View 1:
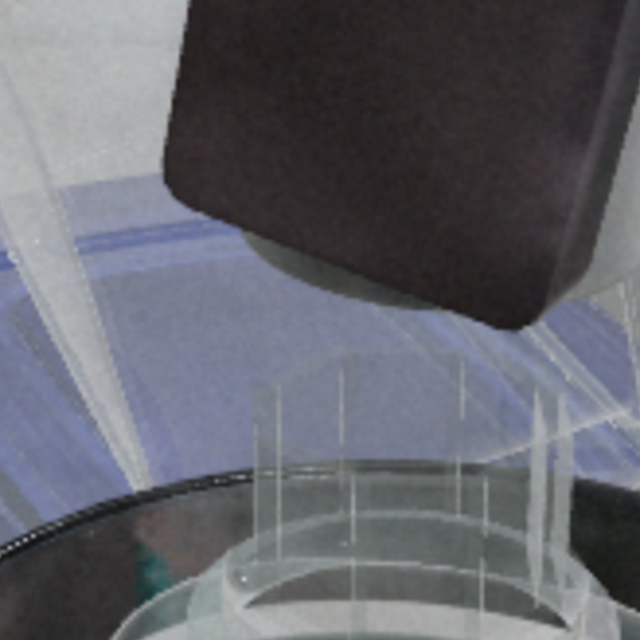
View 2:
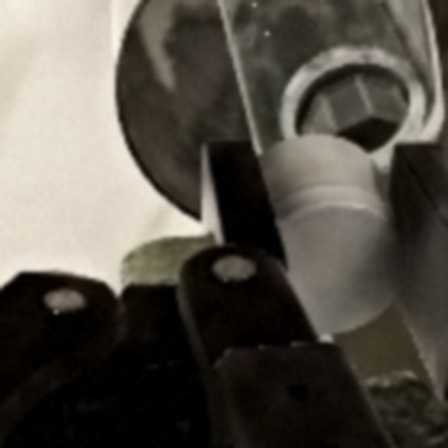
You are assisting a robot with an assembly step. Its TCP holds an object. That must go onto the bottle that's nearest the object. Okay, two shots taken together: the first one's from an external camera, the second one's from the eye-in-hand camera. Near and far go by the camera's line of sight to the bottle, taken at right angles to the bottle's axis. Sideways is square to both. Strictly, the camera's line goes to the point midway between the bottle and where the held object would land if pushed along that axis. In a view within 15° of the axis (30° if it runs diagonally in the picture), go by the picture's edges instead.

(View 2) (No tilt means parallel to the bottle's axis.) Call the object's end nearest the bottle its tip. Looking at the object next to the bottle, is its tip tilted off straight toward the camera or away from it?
Its tip is tilted off away from the camera.

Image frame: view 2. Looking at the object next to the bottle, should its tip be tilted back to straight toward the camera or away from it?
Its tip should be tilted back toward the camera.

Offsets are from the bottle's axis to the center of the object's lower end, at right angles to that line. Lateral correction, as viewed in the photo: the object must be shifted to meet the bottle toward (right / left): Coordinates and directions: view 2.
Right

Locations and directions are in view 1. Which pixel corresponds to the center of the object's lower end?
[441, 230]

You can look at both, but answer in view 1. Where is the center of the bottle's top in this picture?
[411, 410]

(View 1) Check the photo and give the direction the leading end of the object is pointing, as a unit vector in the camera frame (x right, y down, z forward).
[-0.07, 0.87, 0.49]

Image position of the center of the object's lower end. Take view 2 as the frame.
[308, 198]

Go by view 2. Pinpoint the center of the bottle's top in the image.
[370, 158]

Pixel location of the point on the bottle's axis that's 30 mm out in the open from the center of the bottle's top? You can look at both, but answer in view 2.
[417, 281]

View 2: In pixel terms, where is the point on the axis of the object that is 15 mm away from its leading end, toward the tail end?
[324, 258]

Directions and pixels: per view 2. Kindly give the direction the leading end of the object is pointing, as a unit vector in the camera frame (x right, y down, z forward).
[-0.01, -0.53, 0.85]

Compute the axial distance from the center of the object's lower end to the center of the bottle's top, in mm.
5.8 mm

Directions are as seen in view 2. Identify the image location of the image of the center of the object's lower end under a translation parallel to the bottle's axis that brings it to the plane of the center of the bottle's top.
[302, 176]

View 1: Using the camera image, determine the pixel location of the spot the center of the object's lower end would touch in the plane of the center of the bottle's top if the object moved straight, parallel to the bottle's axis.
[437, 324]
